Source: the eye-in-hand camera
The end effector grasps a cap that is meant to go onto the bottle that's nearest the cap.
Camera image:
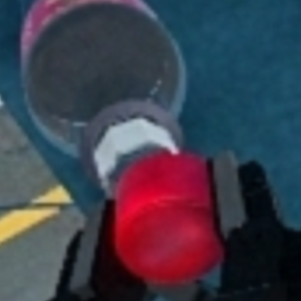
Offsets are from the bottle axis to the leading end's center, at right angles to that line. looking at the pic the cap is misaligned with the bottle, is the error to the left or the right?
to the right
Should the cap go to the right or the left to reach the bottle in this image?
The left
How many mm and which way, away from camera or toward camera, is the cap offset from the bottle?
4.2 mm away from the camera.
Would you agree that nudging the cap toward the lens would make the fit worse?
No
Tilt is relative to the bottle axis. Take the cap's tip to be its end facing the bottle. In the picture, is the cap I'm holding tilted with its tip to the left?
No
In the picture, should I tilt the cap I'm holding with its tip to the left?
Yes
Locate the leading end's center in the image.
[170, 195]
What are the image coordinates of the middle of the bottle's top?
[144, 180]
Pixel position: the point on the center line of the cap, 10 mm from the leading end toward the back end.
[172, 220]
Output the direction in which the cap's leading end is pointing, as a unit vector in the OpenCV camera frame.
[-0.07, -0.51, 0.86]
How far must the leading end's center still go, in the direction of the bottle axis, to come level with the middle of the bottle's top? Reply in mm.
6.3 mm
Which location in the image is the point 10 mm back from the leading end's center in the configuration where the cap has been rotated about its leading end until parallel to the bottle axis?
[179, 215]
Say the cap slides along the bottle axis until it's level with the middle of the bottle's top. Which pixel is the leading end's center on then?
[165, 184]
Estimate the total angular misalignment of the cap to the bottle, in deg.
14 degrees
